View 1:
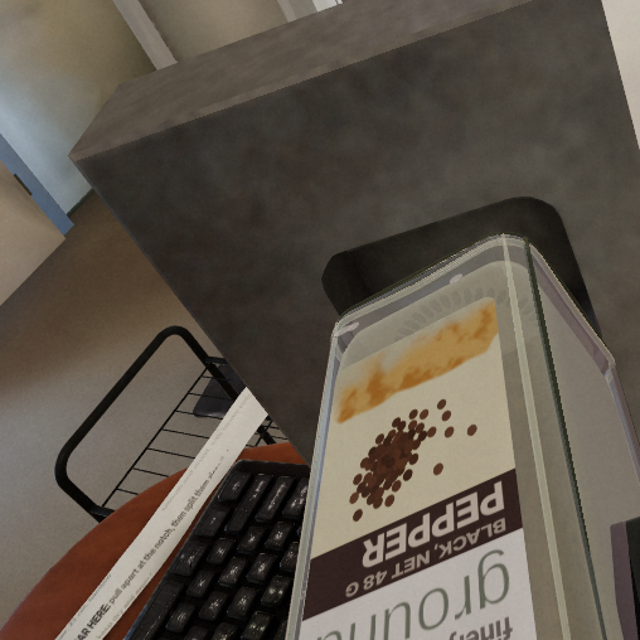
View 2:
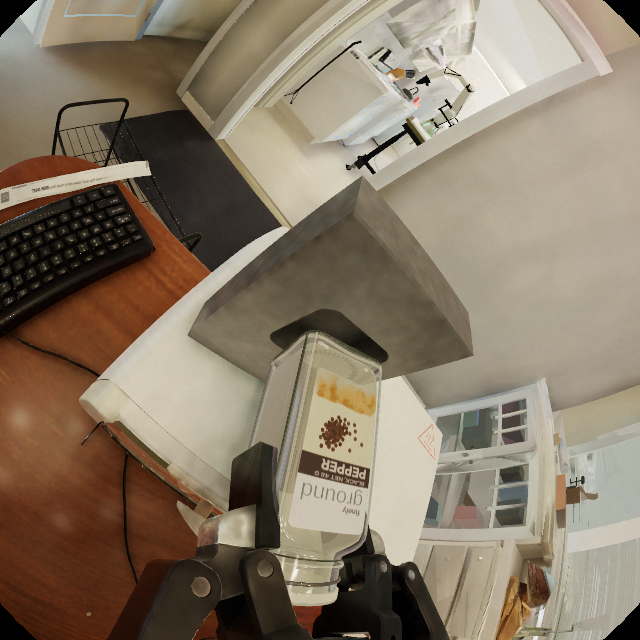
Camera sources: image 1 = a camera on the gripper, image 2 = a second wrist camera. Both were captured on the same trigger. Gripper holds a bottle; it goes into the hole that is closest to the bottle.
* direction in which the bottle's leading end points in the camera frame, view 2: [0.16, -0.76, 0.63]
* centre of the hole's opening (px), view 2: (328, 348)
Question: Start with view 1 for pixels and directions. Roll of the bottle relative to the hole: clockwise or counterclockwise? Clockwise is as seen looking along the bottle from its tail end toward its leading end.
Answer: counterclockwise
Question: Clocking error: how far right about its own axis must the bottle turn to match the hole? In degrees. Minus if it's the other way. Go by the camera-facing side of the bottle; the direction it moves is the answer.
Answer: 12
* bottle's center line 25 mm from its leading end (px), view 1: (484, 446)
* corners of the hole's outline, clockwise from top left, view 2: (263, 336), (330, 303), (395, 359), (326, 378)
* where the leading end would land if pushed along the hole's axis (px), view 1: (472, 313)
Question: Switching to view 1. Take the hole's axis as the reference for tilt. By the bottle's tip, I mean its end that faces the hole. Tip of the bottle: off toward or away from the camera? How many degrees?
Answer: Away, 3°
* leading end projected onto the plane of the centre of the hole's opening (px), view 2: (328, 349)
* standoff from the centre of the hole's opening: 7.6 mm
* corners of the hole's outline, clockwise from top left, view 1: (306, 262), (550, 185), (610, 358), (402, 417)
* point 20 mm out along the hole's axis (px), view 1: (475, 391)
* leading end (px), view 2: (325, 362)
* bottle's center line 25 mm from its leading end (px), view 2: (317, 409)
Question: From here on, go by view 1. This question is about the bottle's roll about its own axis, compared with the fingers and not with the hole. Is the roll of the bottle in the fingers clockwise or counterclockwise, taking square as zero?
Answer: counterclockwise
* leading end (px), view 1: (475, 341)
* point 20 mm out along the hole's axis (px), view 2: (320, 384)
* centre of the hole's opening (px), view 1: (468, 313)
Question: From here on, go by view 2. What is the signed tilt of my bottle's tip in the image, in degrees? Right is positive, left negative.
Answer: -2°
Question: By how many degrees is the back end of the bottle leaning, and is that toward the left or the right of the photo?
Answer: 2°, toward the right.
